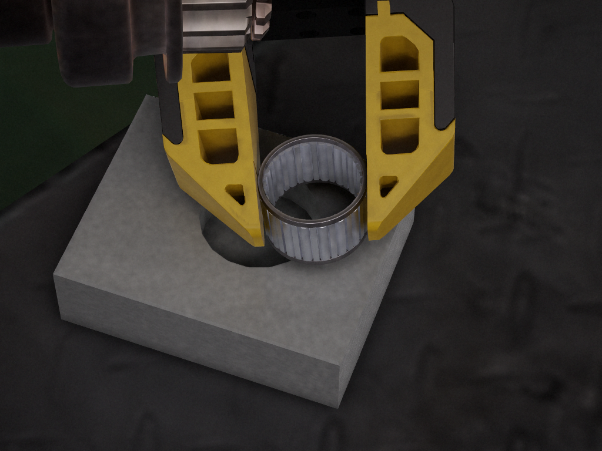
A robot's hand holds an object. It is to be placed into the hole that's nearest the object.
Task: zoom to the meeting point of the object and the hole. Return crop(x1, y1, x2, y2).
crop(130, 60, 480, 410)
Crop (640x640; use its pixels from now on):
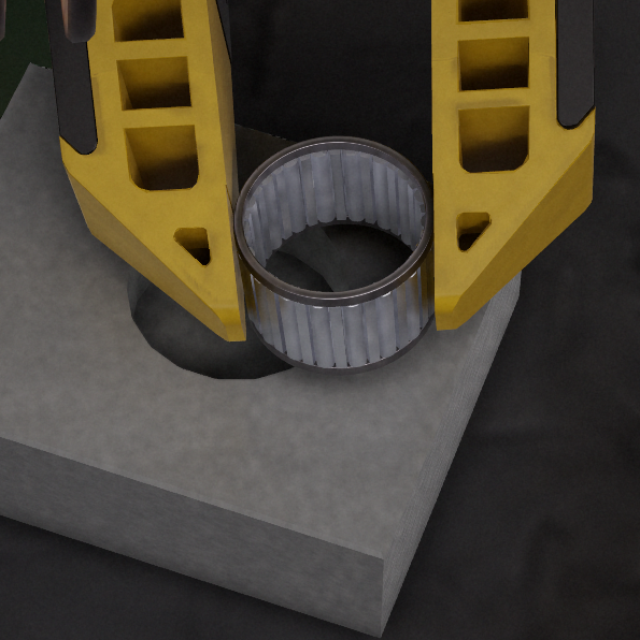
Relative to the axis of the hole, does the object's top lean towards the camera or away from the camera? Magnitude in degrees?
0°
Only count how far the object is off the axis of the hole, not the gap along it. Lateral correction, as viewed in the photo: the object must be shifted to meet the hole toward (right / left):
Left
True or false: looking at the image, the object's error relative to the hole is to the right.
True
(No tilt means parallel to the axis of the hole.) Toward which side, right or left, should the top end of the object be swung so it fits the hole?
right
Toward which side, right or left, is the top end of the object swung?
left
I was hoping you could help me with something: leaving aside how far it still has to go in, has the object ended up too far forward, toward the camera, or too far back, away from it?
forward
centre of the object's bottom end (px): (342, 295)
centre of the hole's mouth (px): (237, 287)
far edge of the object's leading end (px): (341, 217)
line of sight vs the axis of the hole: 34°
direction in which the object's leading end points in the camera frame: [0.07, 0.56, 0.83]
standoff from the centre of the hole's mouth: 2.9 mm
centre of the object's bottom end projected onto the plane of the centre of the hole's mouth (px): (342, 305)
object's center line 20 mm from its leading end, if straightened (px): (344, 225)
